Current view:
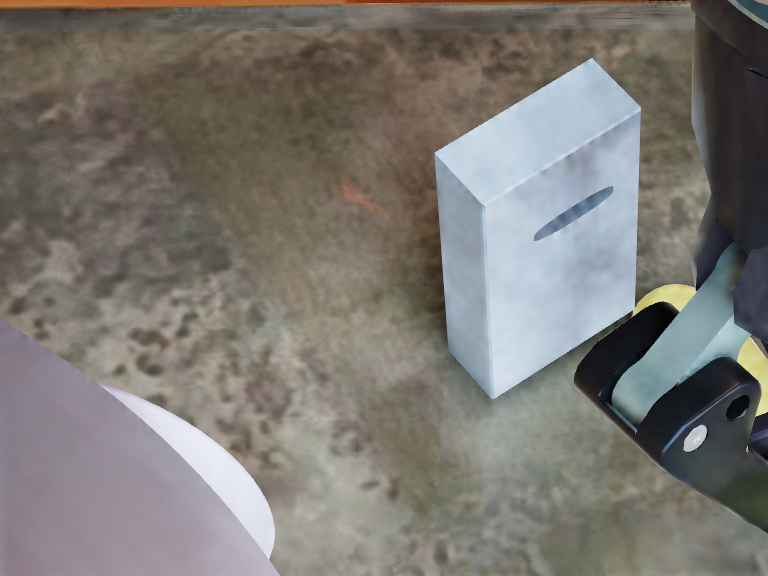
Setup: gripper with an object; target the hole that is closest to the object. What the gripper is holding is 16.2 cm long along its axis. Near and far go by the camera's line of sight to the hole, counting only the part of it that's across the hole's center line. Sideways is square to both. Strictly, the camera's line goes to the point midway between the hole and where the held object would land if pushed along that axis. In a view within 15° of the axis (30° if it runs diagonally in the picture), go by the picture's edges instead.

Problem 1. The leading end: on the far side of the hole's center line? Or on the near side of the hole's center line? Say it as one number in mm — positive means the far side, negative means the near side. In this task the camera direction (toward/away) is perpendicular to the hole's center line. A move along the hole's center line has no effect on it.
4.6
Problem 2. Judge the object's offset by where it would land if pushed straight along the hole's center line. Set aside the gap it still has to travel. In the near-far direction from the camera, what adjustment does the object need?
Move it nearer the camera.
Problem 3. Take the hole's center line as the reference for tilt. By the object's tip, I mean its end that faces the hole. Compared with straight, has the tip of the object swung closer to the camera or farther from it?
farther
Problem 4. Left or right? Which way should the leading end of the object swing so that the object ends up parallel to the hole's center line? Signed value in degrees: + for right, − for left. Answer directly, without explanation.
0
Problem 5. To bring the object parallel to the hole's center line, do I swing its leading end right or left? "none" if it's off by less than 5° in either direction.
none
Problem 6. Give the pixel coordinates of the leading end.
(649, 294)
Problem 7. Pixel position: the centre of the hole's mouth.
(573, 213)
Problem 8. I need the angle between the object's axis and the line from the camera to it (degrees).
62
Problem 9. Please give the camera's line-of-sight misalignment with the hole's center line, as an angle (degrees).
62
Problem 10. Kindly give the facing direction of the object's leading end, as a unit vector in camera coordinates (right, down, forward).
[-0.55, -0.64, 0.53]
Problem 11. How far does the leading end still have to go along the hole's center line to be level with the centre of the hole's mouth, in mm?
26.0 mm
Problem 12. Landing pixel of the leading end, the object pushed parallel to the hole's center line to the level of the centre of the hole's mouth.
(579, 220)
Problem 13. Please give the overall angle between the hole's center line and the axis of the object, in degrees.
3
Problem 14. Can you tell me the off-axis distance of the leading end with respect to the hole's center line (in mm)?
4.6
